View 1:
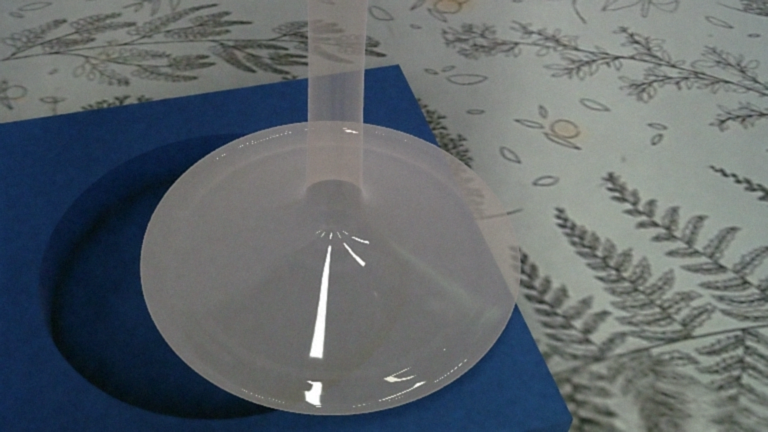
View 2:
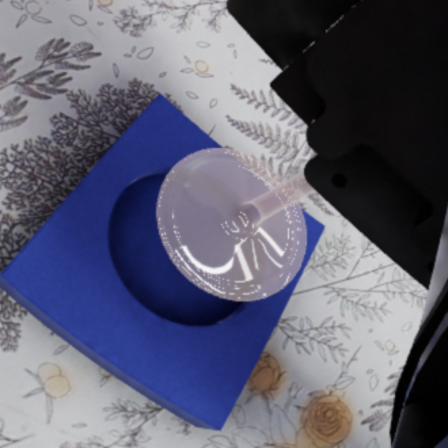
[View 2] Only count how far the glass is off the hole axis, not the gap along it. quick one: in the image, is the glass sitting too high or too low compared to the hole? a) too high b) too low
a

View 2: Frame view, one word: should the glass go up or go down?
down

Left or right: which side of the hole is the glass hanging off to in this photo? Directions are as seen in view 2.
right

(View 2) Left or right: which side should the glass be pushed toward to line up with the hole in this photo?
left

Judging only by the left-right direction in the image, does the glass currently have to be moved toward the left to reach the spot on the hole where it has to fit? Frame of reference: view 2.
Yes
